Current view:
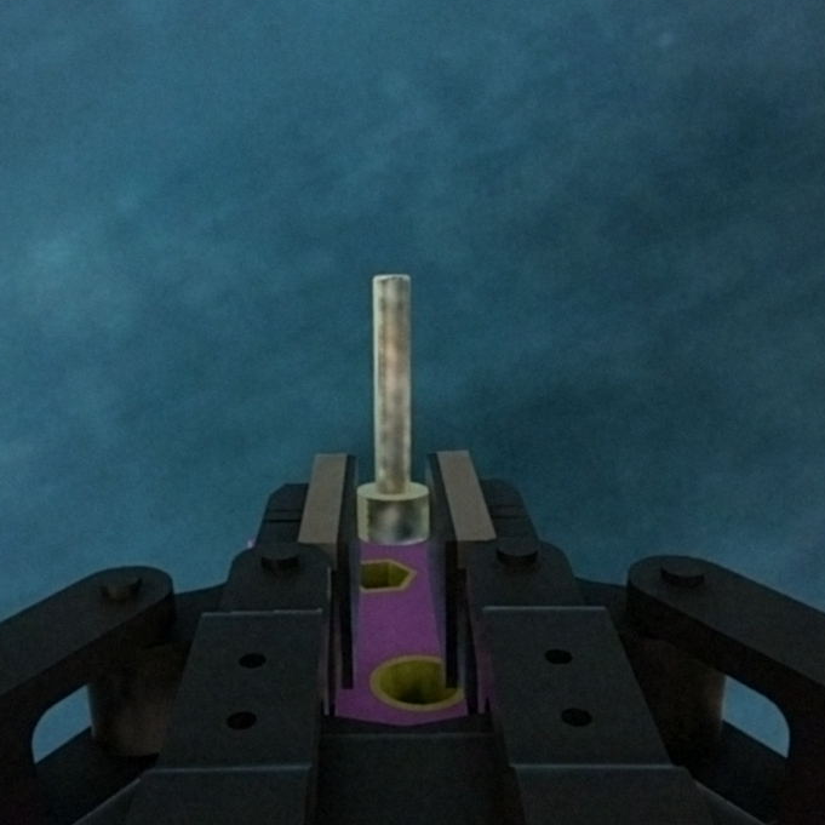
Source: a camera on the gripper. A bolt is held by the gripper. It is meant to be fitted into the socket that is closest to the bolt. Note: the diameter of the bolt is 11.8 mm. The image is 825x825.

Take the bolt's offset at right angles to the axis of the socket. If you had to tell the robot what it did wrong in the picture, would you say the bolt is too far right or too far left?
I'd say it's too far left.
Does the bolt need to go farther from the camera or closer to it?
Farther from the camera, by 5.2 mm.
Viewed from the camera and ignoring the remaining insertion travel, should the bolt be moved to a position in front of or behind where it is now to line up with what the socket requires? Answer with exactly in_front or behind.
behind
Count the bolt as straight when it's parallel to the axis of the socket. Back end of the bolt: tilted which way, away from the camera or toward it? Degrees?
Away from the camera, 6°
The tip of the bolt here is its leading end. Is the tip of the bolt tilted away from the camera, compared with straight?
No
